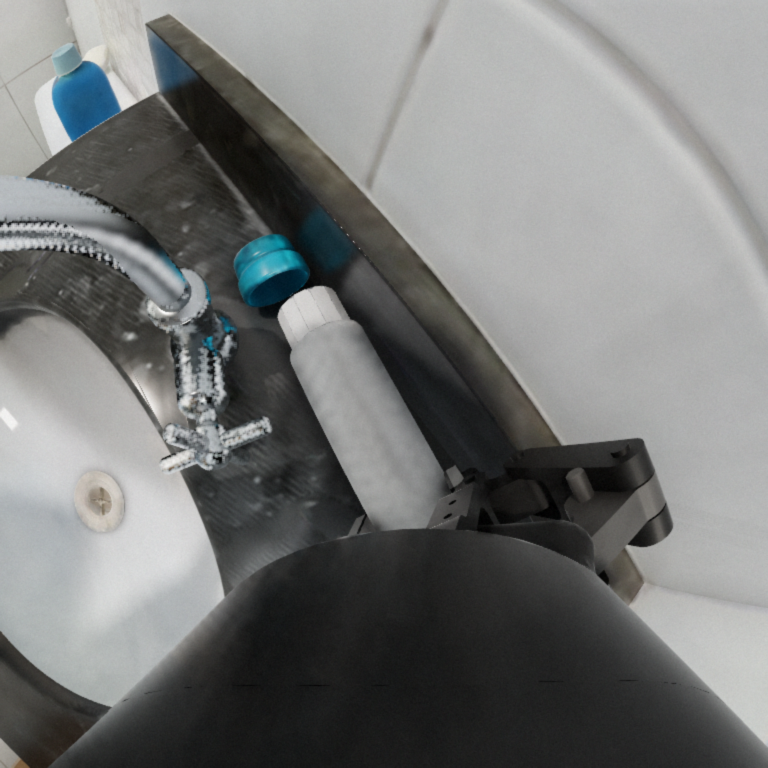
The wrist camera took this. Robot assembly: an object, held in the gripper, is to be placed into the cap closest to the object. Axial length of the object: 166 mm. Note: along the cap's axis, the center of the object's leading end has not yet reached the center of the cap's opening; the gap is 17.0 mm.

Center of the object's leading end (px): [306, 306]
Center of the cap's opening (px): [278, 288]
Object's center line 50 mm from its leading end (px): [348, 387]
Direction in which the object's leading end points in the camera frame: [-0.47, -0.85, 0.25]
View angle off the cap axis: 67°
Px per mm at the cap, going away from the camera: 0.7
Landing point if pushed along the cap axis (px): [293, 280]

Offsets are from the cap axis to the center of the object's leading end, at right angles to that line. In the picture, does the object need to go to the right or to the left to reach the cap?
It needs to go to the left.

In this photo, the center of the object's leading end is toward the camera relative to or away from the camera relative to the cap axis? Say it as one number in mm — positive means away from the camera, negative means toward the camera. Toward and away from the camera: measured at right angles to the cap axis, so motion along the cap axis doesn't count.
+0.1

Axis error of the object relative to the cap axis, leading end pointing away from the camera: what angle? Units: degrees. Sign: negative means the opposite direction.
+12
